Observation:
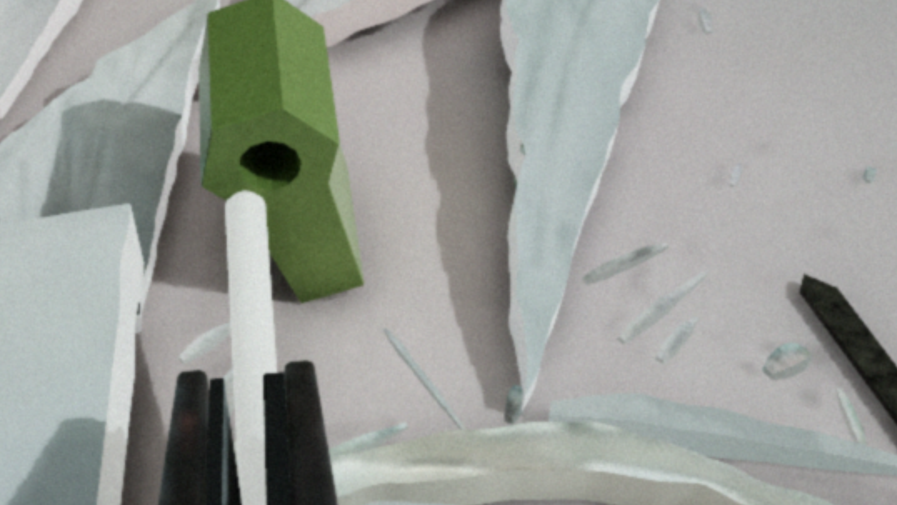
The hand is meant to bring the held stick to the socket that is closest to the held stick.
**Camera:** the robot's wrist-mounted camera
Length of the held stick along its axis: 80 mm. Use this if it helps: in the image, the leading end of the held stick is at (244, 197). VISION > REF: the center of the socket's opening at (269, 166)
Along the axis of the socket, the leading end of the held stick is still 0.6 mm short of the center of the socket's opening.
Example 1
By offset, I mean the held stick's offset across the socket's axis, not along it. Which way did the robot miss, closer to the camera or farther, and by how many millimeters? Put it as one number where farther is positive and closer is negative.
+6.3 mm
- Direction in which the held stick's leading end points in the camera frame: [-0.06, -0.84, 0.53]
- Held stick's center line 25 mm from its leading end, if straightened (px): (250, 300)
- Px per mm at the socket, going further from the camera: 4.5
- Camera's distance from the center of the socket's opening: 22.3 cm
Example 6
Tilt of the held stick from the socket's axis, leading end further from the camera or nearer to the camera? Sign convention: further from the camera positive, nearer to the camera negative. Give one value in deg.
-13
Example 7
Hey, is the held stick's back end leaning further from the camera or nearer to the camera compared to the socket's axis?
Further
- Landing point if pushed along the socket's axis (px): (244, 195)
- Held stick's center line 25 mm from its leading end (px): (252, 321)
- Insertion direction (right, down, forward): [-0.06, -0.70, 0.71]
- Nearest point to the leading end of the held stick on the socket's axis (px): (269, 168)
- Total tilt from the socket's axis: 13 degrees
